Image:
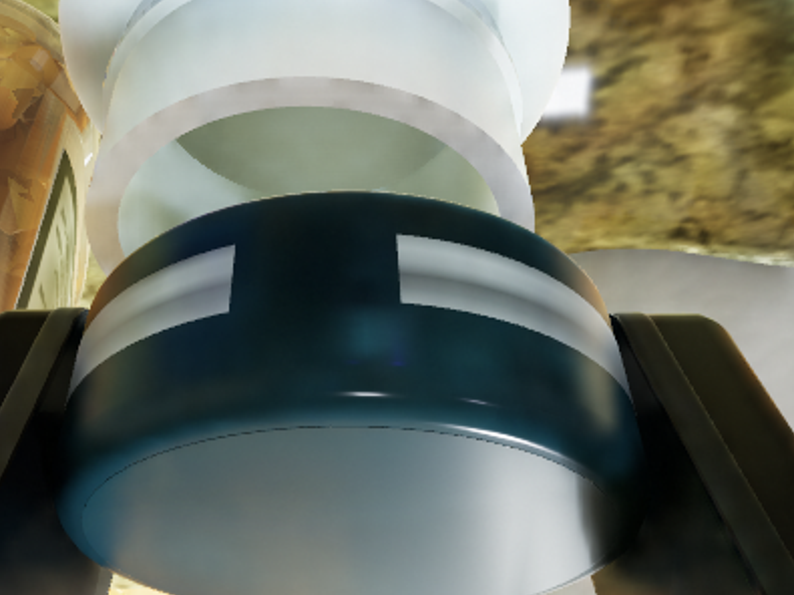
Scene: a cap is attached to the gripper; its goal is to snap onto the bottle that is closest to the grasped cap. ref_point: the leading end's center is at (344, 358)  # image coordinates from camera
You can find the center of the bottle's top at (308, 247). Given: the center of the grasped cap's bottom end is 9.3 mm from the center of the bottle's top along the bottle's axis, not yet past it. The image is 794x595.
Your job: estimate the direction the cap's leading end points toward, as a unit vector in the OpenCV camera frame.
[0.02, -0.76, 0.65]
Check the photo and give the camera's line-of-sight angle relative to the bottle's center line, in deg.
52
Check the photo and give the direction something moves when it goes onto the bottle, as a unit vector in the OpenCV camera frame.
[0.02, -0.77, 0.64]
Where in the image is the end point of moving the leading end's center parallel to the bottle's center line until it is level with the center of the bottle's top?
(343, 262)
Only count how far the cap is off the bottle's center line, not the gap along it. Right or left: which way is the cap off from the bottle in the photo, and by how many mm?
Right, 2.9 mm
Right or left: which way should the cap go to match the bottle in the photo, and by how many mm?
Left, 2.9 mm
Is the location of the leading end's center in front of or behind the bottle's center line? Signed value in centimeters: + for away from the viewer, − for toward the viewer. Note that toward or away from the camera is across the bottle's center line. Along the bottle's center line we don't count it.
0.19
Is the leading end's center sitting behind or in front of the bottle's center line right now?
Behind
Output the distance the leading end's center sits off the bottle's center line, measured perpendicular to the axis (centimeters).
0.35
